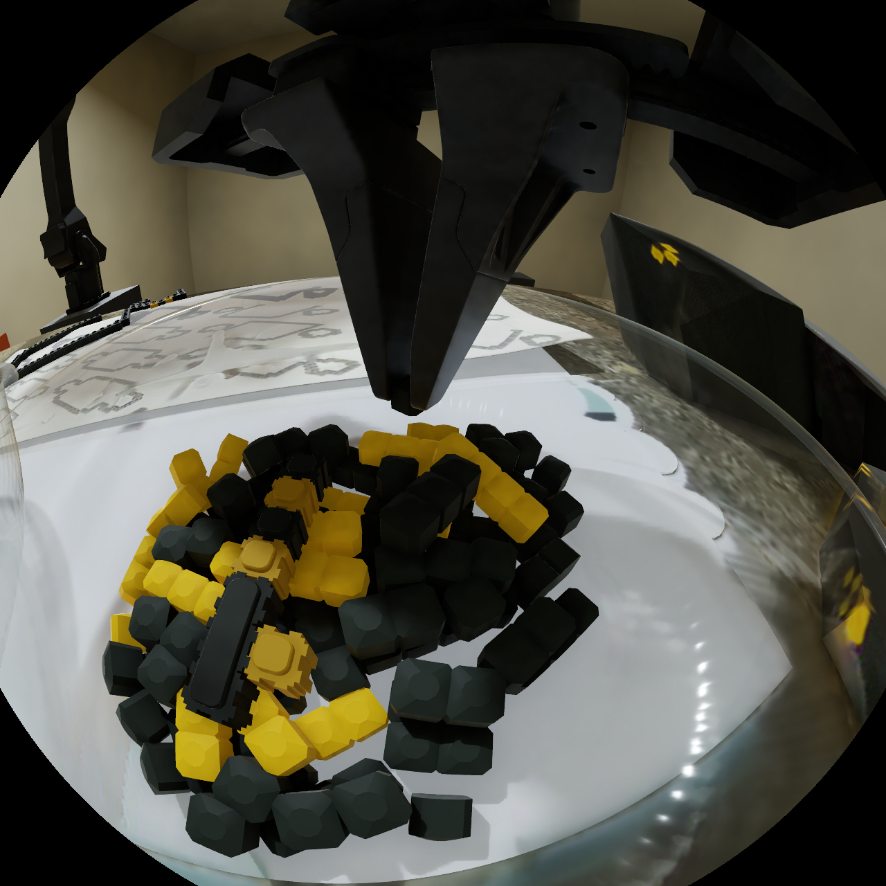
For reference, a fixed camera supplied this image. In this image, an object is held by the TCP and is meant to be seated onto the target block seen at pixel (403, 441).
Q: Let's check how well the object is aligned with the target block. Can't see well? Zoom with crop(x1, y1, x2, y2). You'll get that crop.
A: crop(350, 350, 520, 520)
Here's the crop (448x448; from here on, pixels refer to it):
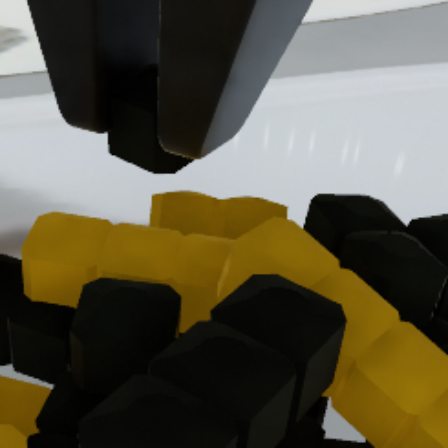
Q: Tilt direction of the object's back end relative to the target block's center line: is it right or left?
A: Left
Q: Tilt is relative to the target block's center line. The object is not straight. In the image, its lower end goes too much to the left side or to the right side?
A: right
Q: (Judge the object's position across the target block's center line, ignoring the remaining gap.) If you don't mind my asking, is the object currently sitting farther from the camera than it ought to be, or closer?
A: farther
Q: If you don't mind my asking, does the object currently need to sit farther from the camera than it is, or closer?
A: closer
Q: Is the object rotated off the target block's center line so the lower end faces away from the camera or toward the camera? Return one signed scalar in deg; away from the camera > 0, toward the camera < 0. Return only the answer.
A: 0
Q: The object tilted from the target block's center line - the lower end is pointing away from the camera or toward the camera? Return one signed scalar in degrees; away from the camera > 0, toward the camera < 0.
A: 0
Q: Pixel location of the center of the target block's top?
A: (140, 241)
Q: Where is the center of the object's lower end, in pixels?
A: (160, 145)
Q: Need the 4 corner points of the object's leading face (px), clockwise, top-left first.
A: (98, 149), (155, 115), (221, 142), (165, 179)
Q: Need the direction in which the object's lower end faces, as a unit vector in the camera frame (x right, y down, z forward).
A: [-0.04, 0.79, 0.61]
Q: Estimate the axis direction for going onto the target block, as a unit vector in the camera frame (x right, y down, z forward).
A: [-0.09, 0.79, 0.61]
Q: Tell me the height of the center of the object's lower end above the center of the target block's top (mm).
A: 3.5 mm
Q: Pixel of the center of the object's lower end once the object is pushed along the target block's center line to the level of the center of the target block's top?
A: (159, 175)
